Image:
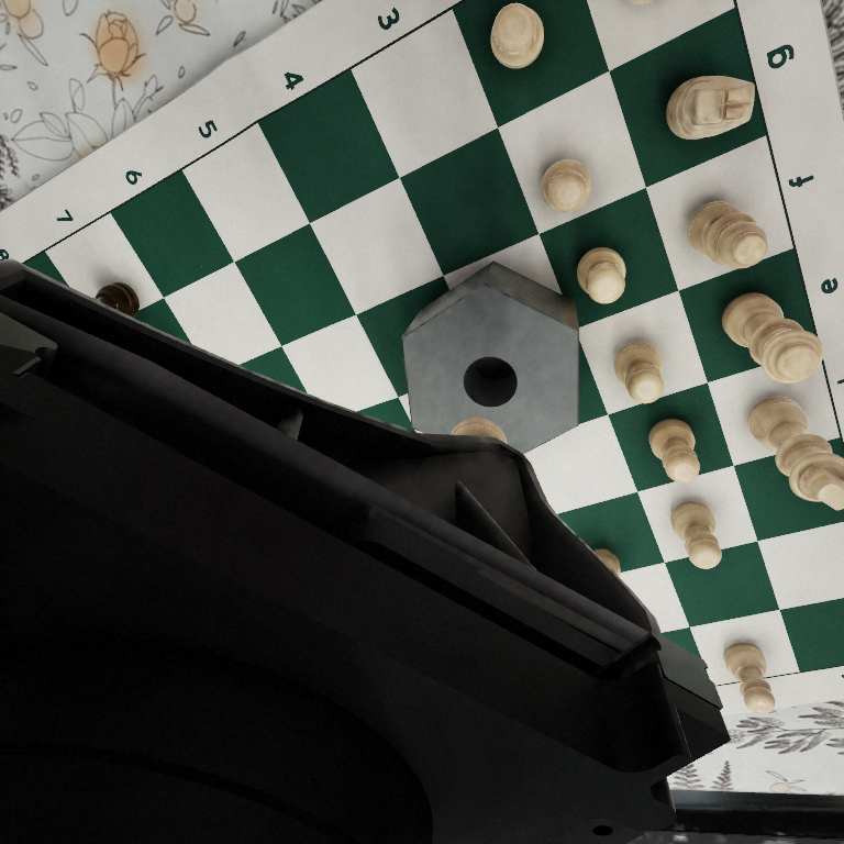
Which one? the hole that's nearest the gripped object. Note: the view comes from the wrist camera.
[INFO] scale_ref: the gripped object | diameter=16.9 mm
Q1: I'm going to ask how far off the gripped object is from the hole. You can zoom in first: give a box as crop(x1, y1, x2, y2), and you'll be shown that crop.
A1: crop(410, 300, 600, 490)
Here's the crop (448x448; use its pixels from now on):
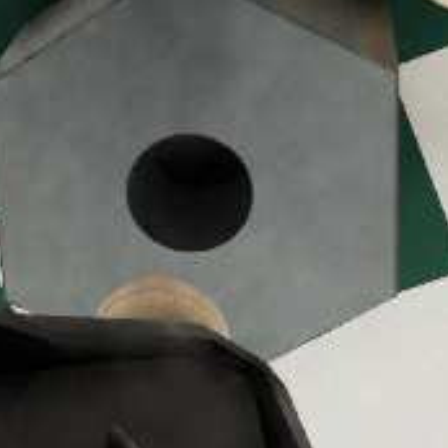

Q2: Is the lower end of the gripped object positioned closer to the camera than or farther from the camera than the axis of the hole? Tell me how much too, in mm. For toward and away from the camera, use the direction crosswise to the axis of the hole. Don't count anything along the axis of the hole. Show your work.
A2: Leading end at (160, 337), hole at (189, 194)
Gap along the axis ≈ 29.7 mm
Pushed straight in, it lands at (181, 243)
Its miss has a component of 49.5 px farther from the camera
Scale that way ≈ 6.5 px/mm
Offset = 49.5 / 6.5 = 7.6 mm
So: Farther, 7.6 mm

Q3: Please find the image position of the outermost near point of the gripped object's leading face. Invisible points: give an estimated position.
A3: (174, 278)

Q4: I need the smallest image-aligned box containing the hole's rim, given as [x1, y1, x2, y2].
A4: [126, 134, 252, 252]

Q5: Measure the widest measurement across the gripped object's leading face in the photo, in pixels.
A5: 136 px

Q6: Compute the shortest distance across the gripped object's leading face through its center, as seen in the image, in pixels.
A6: 118 px

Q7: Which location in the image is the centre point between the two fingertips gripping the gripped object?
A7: (110, 379)

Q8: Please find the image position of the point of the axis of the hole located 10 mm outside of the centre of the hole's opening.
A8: (182, 221)

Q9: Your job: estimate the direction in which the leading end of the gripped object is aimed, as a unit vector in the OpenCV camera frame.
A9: [0.19, -0.44, 0.88]
